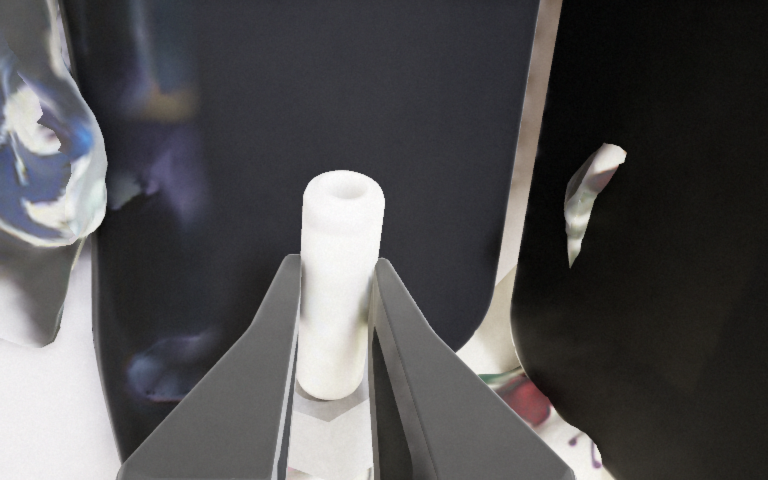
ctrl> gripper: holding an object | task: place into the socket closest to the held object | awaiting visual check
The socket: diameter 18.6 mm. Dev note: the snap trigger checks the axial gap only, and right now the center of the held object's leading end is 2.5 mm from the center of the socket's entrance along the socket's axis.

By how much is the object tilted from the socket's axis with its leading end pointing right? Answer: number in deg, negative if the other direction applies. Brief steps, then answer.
Leading end at (328, 379)
50 mm back along its center line: (342, 218)
If it were straight, that would be at (298, 216)
The difference has a component of 42.8 px right
At about 4.93 px/mm, that's 42.8 / 4.93 = 8.7 mm
Its tail end leans asin(8.7 / 50) = 10° that way, so its leading end points left
=> -10

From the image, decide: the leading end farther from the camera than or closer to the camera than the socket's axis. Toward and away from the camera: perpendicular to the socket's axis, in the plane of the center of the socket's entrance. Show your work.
Leading end at (328, 379), socket at (326, 372)
Gap along the axis ≈ 2.5 mm
Pushed straight in, it lands at (330, 386)
Its miss has a component of 14.2 px closer to the camera
Scale that way ≈ 3.07 px/mm
Offset = 14.2 / 3.07 = 4.6 mm
=> Closer

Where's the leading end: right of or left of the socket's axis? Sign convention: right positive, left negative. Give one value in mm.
0.2

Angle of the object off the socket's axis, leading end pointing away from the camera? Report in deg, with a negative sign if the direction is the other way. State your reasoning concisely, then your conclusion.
If it were straight, the object would be seen about 42° from end-on
It's seen about 40° from end-on
Its tail end leans 42 - 40 = 2° closer to the camera, so its leading end points farther from the camera
=> 2

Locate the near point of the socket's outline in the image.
(332, 400)

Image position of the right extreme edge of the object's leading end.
(358, 376)

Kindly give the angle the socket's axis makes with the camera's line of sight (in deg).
42°

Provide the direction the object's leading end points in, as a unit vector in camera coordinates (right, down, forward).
[-0.10, 0.76, 0.64]

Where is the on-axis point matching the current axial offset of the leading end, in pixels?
(325, 365)
